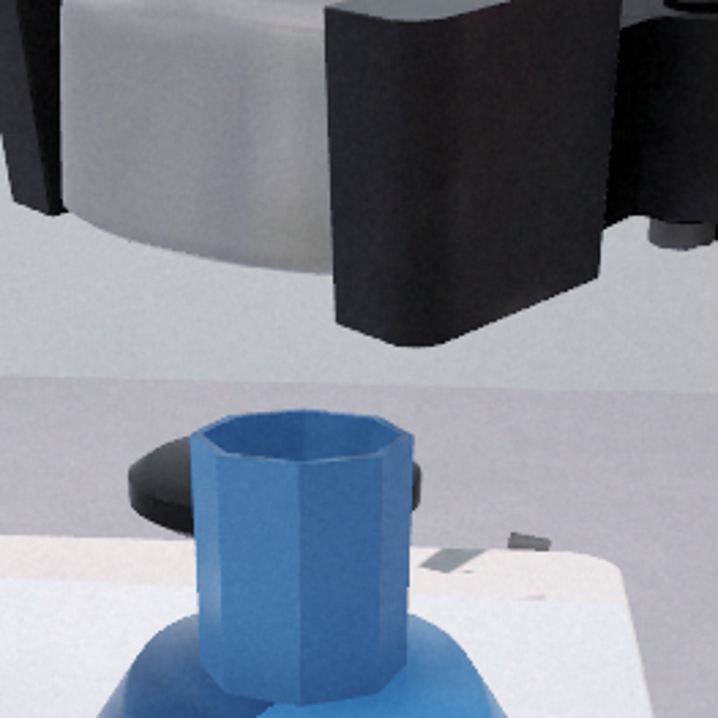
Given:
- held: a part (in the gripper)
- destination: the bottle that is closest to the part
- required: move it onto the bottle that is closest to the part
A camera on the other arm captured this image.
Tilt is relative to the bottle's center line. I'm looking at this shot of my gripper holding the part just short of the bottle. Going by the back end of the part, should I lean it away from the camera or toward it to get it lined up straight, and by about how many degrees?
Away from the camera, 4°
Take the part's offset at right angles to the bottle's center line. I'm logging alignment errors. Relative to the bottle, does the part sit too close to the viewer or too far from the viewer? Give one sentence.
It sits too close to the viewer.
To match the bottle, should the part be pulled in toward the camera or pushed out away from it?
Pushed out
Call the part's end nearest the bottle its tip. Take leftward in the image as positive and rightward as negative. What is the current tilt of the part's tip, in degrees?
5°
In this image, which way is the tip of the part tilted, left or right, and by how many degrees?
Left, 5 degrees
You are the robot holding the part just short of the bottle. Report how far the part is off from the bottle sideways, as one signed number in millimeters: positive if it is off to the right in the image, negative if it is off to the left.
-0.8 mm
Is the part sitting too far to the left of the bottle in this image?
Yes
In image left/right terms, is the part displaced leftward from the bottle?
Yes
